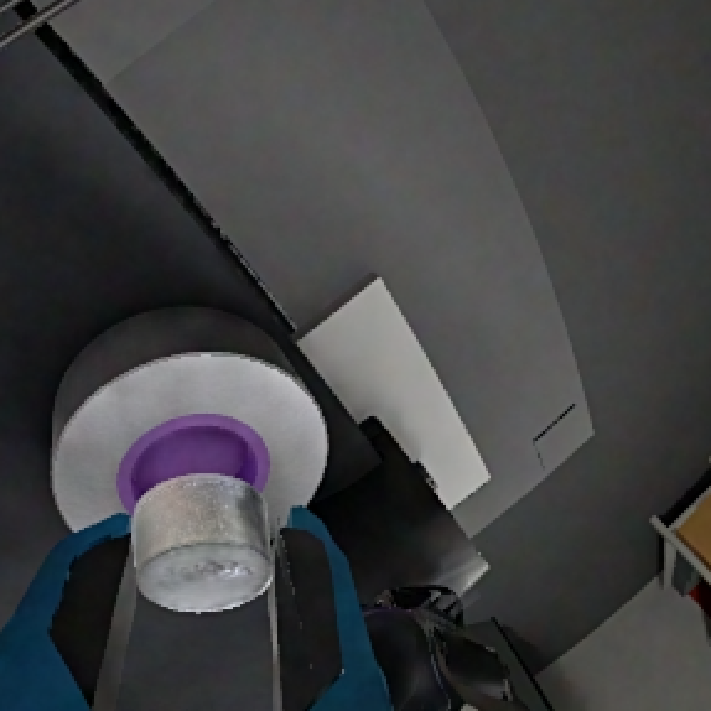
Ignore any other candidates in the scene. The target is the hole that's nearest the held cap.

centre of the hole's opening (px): (194, 478)
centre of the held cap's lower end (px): (200, 516)
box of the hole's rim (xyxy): [130, 425, 257, 524]
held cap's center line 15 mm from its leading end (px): (203, 557)
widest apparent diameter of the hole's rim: 129 px
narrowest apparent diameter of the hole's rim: 96 px
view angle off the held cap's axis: 53°
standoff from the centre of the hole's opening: 29 mm
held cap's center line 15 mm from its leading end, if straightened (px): (210, 551)
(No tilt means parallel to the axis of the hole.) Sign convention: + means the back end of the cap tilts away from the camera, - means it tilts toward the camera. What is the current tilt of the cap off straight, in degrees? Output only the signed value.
+7
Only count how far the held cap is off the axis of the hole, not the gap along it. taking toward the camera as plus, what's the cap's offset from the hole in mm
+10 mm
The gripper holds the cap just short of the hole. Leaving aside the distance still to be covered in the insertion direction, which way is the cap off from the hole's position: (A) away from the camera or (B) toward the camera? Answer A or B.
B
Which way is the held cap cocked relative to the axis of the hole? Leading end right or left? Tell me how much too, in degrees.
9° right
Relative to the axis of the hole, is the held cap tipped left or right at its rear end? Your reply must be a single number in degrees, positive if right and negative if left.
-9
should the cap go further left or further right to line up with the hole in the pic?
further right
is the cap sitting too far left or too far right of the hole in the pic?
too far left
